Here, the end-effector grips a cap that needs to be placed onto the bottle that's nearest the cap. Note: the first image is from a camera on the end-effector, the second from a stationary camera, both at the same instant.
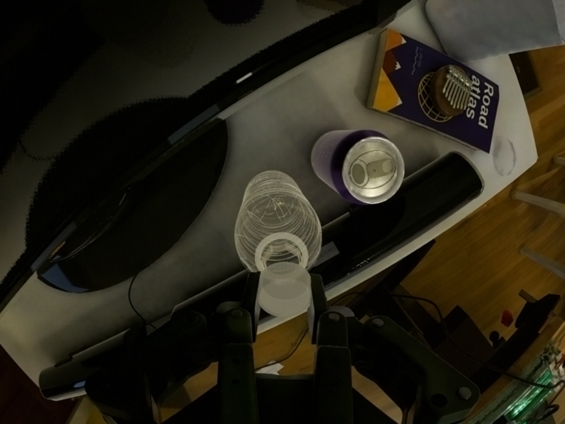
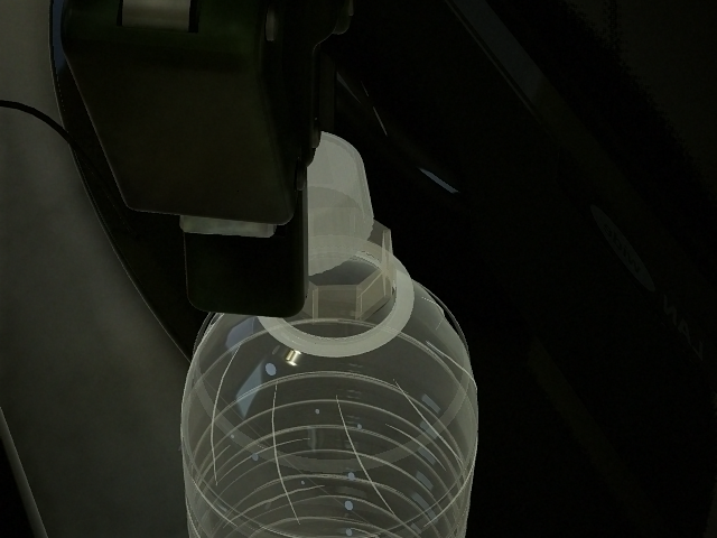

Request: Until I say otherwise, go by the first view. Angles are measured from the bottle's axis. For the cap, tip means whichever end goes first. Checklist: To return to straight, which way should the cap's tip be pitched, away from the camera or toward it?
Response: The tip should be pitched 9° away from the camera.

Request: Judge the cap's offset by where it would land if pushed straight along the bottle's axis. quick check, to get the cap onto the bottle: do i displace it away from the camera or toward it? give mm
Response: toward the camera, 7 mm

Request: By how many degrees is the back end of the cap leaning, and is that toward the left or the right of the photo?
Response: 6°, toward the left.

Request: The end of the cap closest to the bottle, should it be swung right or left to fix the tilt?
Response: It should be swung left.

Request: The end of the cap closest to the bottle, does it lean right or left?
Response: It leans right.
